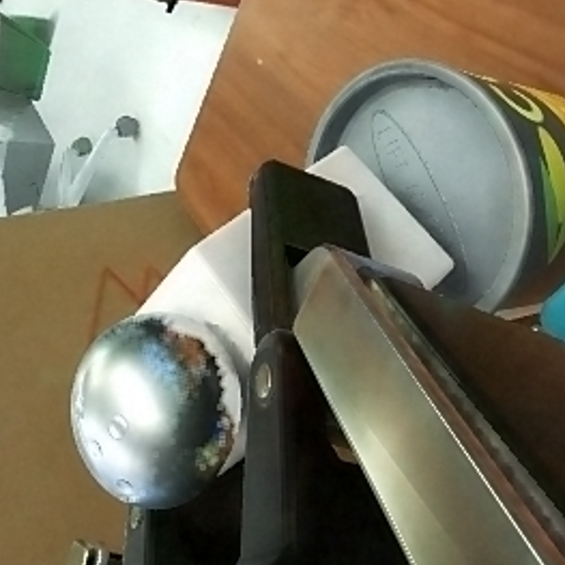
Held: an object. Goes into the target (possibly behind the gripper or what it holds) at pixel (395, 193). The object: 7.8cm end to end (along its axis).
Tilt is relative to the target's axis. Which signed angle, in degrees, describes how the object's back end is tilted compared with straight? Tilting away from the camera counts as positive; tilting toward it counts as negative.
-14.1°

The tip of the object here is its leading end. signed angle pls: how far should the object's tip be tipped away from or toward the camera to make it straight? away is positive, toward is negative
-14.1°

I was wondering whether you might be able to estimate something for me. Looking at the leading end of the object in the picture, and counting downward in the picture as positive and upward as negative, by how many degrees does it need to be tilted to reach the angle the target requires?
+17.5°

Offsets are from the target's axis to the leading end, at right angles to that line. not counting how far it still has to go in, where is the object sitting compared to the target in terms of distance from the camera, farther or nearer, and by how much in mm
farther, 7.4 mm

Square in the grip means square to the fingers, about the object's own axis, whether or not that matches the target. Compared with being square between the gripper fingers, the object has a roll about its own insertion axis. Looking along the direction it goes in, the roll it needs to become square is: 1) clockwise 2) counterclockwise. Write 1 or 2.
2

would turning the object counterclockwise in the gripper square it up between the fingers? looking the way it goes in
yes

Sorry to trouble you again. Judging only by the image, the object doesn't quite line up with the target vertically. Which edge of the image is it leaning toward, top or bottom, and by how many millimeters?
Bottom, 11.3 mm

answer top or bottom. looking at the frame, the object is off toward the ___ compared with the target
bottom

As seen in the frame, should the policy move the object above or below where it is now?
Above
